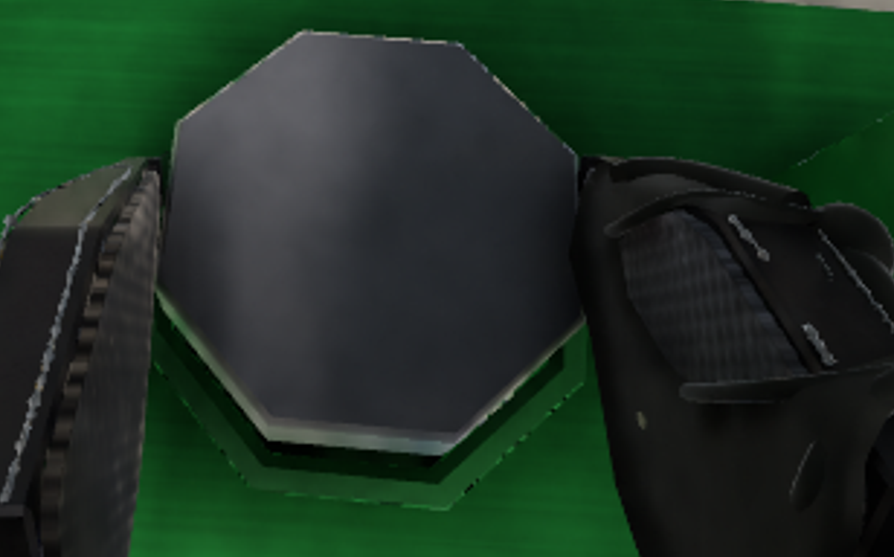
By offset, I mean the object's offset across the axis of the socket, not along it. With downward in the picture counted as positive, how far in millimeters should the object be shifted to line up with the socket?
+1 mm

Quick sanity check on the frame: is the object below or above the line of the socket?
Above

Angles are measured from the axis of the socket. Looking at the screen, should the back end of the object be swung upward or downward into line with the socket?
downward

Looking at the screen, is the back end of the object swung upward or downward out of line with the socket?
upward

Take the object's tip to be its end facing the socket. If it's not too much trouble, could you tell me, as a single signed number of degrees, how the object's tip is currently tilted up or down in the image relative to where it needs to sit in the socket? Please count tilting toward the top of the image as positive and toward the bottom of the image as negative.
-7.0°
